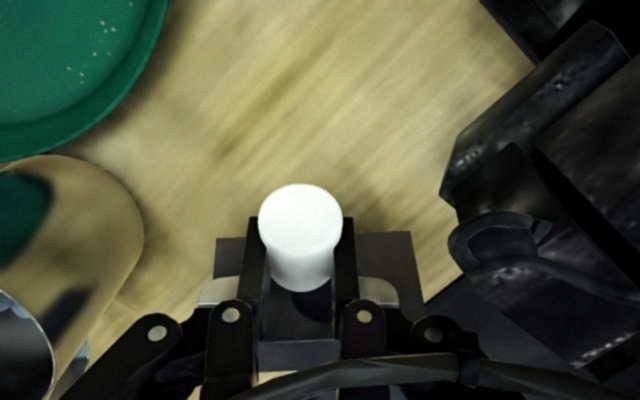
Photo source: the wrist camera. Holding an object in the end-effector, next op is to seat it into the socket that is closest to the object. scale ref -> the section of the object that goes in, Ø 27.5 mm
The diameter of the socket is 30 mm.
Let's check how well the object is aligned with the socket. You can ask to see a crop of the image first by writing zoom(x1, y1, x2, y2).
zoom(190, 140, 410, 360)
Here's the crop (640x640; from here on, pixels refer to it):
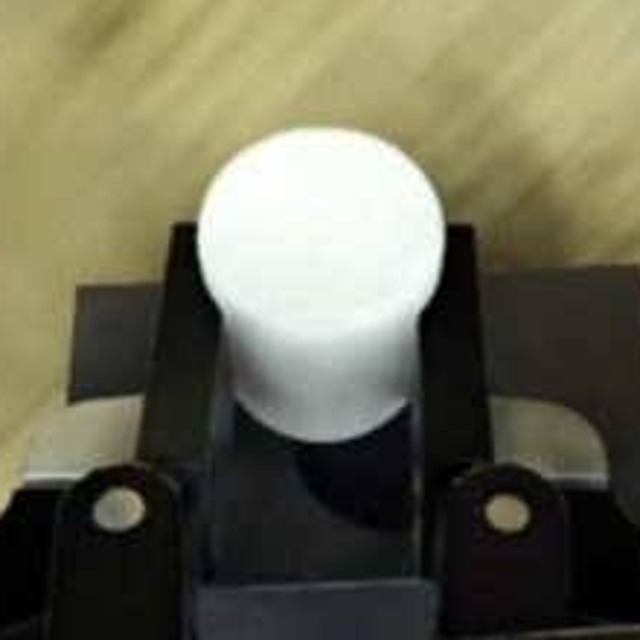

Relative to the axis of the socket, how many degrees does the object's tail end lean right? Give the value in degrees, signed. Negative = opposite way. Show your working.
Leading end at (324, 352)
30 mm back along its center line: (321, 230)
If it were straight, that would be at (319, 230)
The difference has a component of 1.8 px right
At about 8.87 px/mm, that's 1.8 / 8.87 = 0.2 mm
Its tail end leans asin(0.2 / 30) = 0° that way
Answer: 0

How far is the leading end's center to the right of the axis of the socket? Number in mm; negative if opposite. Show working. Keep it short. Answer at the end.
Leading end at (324, 352), socket at (397, 425)
Gap along the axis ≈ 11.4 mm
Pushed straight in, it lands at (325, 389)
Its miss has a component of 72.2 px left
Scale that way ≈ 7.29 px/mm
Offset = 72.2 / 7.29 = 9.9 mm
Answer: -9.9

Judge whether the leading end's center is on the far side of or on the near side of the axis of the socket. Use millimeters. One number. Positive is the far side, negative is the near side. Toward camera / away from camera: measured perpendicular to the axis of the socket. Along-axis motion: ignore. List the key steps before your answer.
Leading end at (324, 352), socket at (397, 425)
Gap along the axis ≈ 11.4 mm
Pushed straight in, it lands at (325, 389)
Its miss has a component of 34.5 px to the far side
Scale that way ≈ 6.72 px/mm
Offset = 34.5 / 6.72 = 5.1 mm
Answer: 5.1

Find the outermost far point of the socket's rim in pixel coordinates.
(396, 327)

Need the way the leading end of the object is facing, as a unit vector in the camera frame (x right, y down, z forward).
[-0.02, 0.57, 0.82]

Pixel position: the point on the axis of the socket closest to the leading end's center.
(399, 388)
